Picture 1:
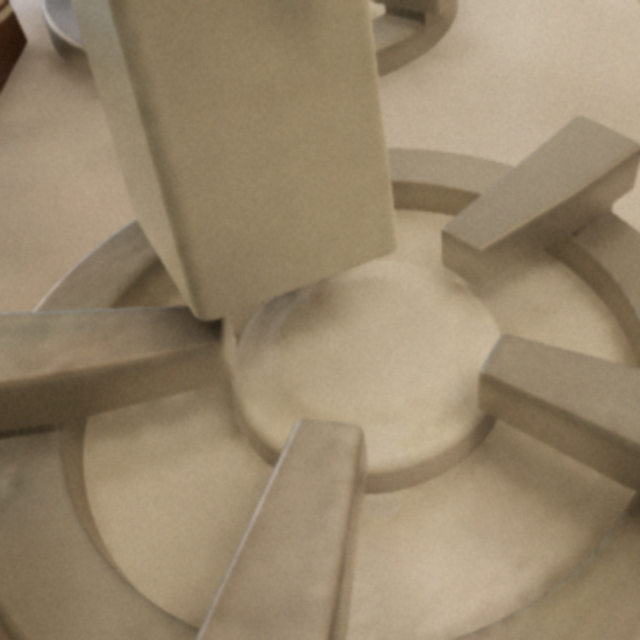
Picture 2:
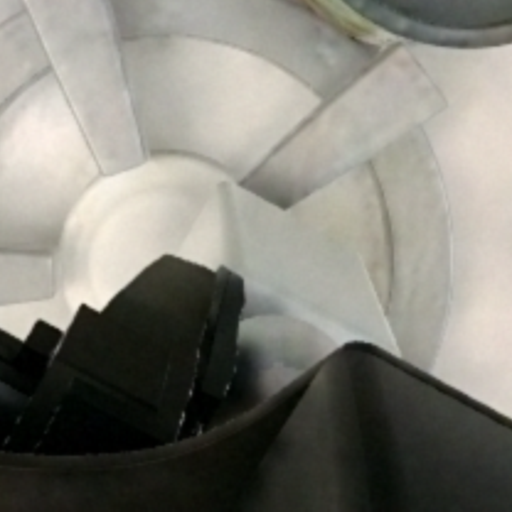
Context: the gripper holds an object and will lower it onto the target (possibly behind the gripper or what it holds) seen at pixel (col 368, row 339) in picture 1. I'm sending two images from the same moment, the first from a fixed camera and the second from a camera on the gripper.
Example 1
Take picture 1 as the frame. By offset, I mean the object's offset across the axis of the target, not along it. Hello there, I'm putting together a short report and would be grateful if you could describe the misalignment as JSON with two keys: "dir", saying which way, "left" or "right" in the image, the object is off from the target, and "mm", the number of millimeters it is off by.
{"dir": "left", "mm": 13.5}
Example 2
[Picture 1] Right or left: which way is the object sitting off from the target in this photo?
left
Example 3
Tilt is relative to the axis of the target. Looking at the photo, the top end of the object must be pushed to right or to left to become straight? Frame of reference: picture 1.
left
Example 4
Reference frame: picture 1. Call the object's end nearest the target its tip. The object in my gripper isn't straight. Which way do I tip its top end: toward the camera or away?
Toward the camera.
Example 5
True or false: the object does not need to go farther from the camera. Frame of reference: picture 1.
True
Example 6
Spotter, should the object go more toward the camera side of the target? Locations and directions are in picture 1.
Yes
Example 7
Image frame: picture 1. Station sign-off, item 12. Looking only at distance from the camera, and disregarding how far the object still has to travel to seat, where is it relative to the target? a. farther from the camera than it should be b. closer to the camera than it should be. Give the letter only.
a
